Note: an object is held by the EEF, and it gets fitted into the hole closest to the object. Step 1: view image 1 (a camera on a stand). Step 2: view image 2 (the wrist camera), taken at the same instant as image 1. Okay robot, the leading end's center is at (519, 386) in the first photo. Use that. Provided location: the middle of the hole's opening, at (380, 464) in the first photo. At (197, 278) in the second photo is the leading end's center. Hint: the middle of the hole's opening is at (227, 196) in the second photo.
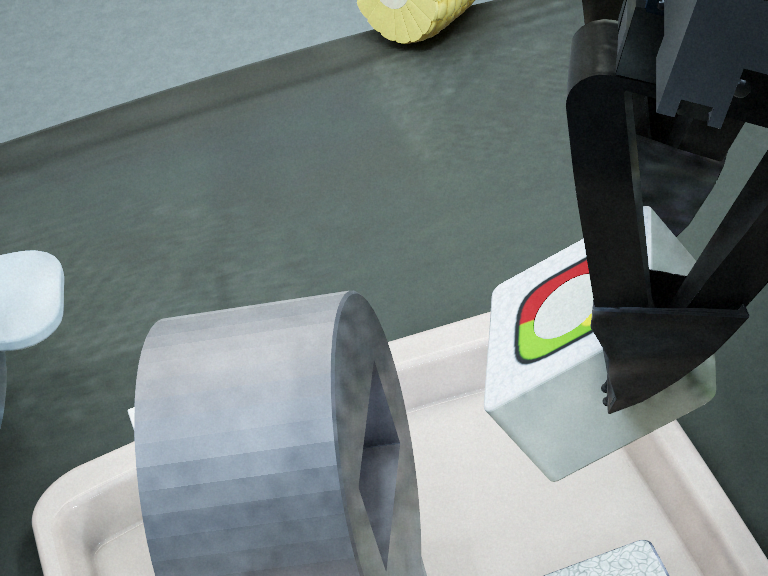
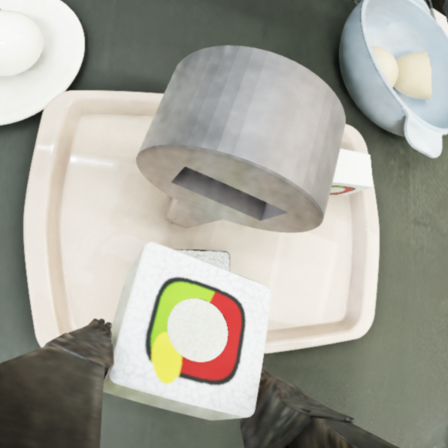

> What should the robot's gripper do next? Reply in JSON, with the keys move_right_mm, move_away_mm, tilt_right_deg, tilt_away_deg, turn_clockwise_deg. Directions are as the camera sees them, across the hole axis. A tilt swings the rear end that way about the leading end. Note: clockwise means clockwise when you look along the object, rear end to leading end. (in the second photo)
{"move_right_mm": 0.4, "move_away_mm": 19.7, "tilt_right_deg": -6, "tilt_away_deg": 23, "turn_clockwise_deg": 0}
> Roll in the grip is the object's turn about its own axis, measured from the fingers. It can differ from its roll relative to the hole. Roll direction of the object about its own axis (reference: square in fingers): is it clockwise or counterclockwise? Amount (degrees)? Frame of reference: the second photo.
Counterclockwise, 1°
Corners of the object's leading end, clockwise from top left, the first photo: (490, 289), (554, 360), (549, 486), (481, 413)
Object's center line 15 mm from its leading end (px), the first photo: (584, 351)
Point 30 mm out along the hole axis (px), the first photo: (530, 443)
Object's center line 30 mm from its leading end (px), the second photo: (175, 379)
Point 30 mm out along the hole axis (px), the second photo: (199, 276)
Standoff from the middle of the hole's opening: 32 mm
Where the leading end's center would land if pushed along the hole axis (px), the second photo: (232, 177)
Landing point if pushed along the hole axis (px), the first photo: (354, 409)
